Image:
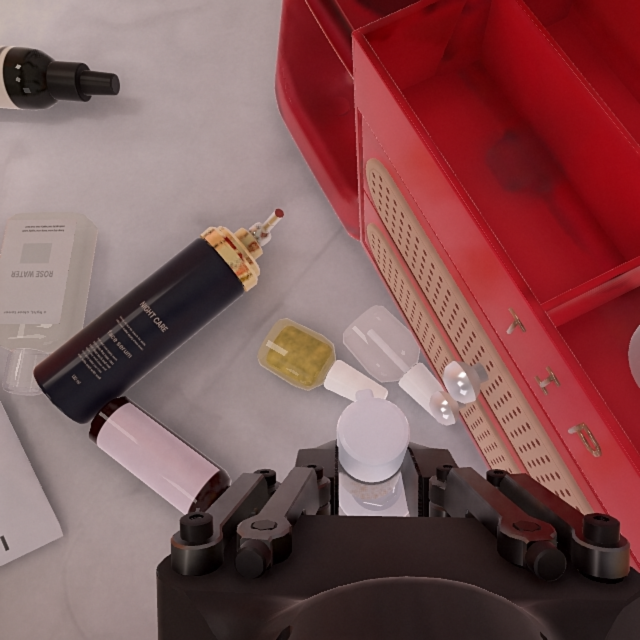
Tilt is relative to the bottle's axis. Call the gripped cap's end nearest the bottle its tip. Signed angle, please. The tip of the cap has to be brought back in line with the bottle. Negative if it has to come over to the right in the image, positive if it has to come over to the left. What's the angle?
-3°
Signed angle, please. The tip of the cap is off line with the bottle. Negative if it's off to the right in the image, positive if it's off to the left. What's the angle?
3°
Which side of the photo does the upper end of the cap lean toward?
The right.
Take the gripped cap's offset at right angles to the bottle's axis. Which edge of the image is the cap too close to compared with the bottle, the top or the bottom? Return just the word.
top
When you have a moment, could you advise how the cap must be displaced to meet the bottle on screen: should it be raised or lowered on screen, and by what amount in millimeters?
Lowered, 3.8 mm
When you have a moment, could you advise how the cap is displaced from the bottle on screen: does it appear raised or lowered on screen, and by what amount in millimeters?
Raised, 3.8 mm
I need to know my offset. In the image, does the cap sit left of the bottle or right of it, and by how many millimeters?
Left of it, 3.3 mm
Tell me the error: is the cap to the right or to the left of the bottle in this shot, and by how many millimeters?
To the left, 3.3 millimeters
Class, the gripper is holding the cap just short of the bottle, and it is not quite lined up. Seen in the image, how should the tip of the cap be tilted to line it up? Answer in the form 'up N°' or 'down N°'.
up 11°
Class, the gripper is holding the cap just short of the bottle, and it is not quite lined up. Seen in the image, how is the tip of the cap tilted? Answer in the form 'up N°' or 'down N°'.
down 11°
